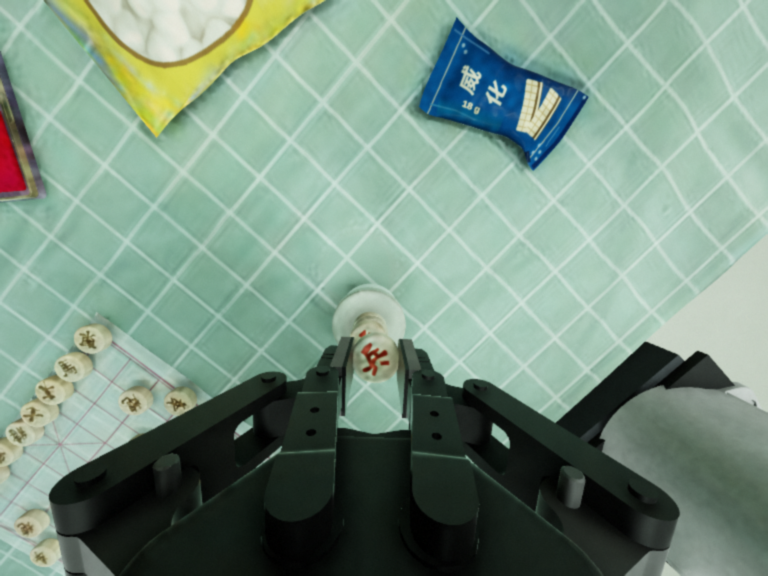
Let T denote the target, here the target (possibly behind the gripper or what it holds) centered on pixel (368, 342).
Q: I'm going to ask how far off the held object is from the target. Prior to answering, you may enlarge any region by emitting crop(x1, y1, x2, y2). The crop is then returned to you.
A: crop(320, 280, 430, 390)
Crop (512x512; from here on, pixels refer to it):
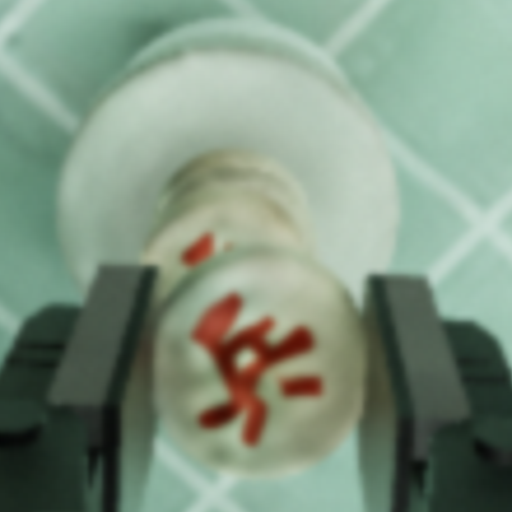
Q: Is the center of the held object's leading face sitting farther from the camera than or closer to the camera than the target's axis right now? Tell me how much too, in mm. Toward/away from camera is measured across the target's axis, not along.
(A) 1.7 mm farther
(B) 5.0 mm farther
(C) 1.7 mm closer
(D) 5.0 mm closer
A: D
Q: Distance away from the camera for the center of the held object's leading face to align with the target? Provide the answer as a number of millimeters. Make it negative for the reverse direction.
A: 5.0
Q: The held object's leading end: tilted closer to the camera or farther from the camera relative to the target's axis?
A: Farther
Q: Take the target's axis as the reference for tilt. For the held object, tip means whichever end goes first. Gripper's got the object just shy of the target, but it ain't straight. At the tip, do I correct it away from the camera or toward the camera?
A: Toward
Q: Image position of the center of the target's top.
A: [225, 291]
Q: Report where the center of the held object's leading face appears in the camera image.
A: [259, 347]
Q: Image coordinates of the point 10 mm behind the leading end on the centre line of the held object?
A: [259, 372]
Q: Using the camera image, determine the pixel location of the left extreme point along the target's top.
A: [135, 288]
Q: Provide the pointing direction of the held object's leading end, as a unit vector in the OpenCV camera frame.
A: [-0.03, -0.05, 1.00]
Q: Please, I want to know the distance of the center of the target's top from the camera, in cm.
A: 19.3 cm
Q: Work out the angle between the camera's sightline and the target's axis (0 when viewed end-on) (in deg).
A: 21 deg
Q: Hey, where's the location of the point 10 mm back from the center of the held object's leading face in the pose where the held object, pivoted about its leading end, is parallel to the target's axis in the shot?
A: [259, 384]
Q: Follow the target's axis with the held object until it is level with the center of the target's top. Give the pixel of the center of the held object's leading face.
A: [260, 258]
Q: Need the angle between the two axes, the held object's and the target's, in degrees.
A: 8 deg
